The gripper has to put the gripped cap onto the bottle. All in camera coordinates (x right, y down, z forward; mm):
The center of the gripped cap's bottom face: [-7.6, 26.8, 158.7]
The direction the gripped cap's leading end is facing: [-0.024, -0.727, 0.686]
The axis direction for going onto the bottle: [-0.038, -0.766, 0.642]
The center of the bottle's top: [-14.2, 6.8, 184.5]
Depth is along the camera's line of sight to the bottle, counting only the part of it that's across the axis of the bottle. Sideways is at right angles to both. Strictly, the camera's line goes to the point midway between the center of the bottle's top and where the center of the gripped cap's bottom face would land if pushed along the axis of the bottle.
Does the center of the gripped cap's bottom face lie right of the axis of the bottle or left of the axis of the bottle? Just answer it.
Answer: Right
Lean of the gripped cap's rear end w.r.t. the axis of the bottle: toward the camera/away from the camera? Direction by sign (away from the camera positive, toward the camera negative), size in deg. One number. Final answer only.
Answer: -3
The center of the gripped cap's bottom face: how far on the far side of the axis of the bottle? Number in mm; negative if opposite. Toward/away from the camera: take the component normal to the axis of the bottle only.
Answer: -7.2
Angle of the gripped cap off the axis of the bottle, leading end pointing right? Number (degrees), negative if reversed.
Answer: +1
